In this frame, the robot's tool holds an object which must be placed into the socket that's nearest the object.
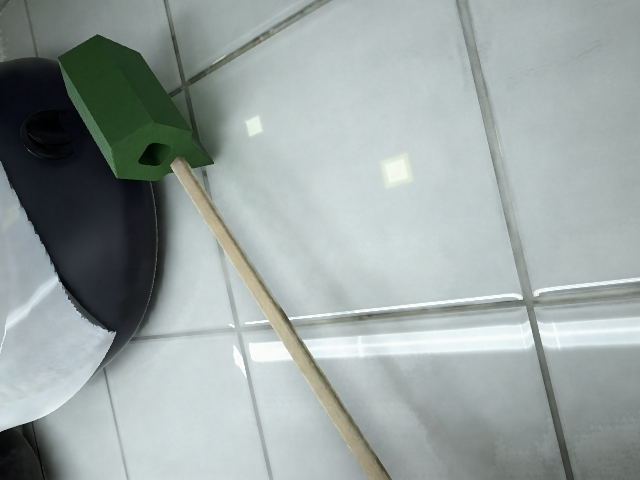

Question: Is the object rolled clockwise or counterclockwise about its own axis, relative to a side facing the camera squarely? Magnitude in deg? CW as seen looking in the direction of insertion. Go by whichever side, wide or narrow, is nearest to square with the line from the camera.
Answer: 32° counterclockwise
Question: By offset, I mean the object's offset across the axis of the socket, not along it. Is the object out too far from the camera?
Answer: Yes
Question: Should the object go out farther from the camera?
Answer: No
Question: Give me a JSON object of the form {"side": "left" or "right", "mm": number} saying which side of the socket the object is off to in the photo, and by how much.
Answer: {"side": "right", "mm": 5}
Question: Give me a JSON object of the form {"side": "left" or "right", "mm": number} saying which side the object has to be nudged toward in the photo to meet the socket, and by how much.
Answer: {"side": "left", "mm": 5}
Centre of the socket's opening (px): (155, 154)
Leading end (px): (177, 162)
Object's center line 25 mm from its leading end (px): (211, 214)
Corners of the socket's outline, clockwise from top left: (150, 141), (173, 146), (159, 166), (135, 163)
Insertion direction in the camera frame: [-0.57, -0.79, 0.21]
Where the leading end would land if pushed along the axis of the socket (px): (172, 153)
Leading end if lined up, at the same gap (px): (161, 163)
